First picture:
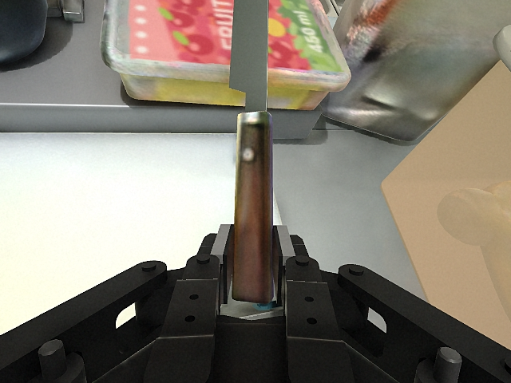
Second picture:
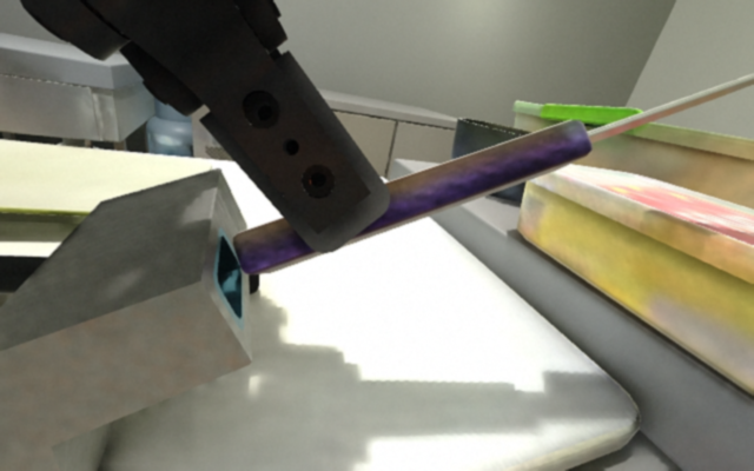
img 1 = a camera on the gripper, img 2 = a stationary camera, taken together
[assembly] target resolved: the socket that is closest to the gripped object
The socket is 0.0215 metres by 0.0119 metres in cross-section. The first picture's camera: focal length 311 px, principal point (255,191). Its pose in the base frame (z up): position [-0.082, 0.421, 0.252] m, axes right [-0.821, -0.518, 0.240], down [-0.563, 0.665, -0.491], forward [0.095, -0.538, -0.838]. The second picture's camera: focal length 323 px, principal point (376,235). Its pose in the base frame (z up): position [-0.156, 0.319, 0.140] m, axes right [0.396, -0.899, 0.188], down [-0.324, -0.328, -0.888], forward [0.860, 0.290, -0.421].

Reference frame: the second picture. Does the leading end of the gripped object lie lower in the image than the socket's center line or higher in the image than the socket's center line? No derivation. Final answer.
higher

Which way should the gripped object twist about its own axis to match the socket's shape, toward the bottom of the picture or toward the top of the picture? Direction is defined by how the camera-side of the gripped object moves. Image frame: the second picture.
down

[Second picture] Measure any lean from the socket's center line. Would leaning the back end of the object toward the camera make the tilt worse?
Yes

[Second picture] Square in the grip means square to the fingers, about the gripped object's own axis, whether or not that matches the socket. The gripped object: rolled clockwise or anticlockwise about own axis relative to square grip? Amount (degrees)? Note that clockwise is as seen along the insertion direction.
clockwise, 19°

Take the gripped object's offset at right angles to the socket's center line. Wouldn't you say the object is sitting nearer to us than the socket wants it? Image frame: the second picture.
No

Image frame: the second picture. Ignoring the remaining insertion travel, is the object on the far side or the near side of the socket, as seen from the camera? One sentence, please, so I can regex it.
It is on the far side.
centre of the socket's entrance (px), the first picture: (279,303)
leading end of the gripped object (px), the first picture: (252,300)
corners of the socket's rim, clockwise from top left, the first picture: (255,304), (293,297), (303,302), (262,309)
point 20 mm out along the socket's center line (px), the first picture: (275,263)
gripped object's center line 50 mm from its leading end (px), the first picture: (254,203)
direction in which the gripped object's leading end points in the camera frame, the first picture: [-0.01, 1.00, -0.07]
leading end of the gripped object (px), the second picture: (247,257)
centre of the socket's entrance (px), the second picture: (231,274)
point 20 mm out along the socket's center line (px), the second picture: (315,244)
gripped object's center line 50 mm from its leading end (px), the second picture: (420,196)
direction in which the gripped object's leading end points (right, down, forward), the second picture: [-0.94, 0.34, -0.09]
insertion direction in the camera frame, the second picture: [-0.92, 0.33, -0.20]
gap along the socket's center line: 2.3 mm
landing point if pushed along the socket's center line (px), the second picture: (239,260)
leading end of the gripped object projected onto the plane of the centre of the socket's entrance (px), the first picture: (253,305)
